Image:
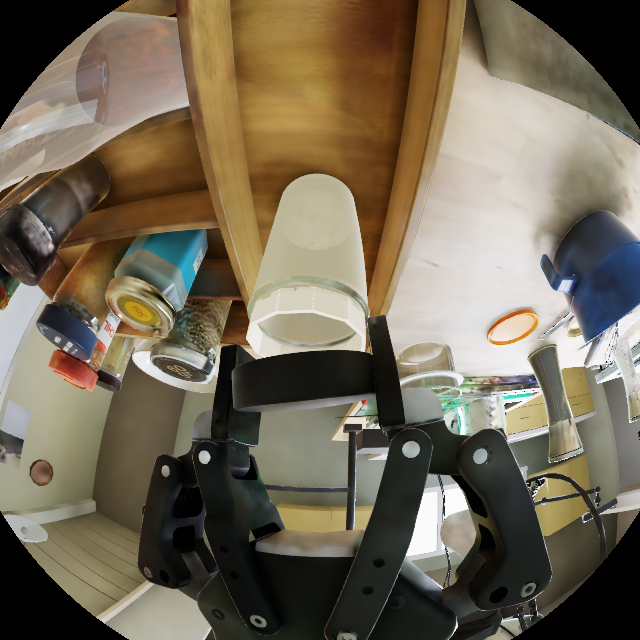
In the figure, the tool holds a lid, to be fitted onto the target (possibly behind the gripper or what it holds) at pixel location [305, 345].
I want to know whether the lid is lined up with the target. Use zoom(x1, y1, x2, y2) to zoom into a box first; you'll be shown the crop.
zoom(200, 250, 450, 500)
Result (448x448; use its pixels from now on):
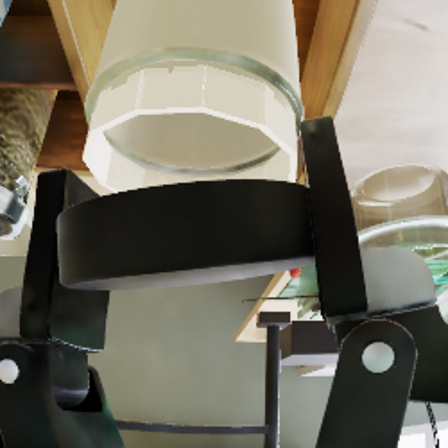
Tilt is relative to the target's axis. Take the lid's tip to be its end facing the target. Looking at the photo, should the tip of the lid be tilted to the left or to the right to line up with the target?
To the right.
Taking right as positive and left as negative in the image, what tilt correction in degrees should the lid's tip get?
10°
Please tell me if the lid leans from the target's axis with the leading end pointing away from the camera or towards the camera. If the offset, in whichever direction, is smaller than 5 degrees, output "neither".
Towards
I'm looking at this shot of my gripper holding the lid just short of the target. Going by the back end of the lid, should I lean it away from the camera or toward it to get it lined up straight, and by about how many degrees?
Toward the camera, 11°
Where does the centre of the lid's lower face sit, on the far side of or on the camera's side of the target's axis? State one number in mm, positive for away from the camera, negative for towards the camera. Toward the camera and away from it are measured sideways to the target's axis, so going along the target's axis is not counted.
1
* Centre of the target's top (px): (189, 171)
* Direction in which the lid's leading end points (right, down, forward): [-0.11, -0.92, 0.38]
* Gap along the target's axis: 9 mm
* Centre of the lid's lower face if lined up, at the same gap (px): (186, 211)
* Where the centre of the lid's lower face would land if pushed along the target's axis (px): (189, 174)
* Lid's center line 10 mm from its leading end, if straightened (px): (182, 261)
